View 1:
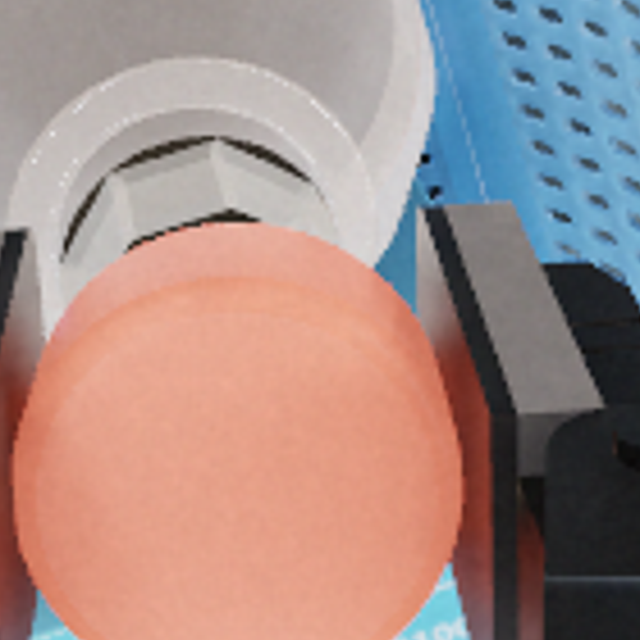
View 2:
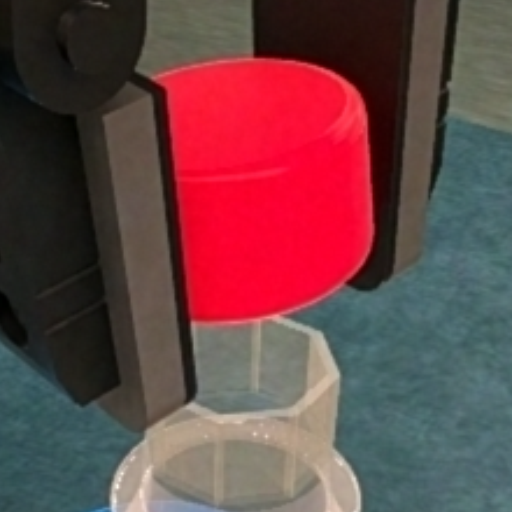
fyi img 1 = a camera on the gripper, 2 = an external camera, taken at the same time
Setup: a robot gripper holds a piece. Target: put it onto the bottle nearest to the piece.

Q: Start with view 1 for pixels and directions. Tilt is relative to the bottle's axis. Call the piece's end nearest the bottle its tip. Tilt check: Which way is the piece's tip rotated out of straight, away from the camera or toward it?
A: The tip is rotated 7° away from the camera.
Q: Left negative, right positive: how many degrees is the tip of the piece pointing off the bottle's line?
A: 5°
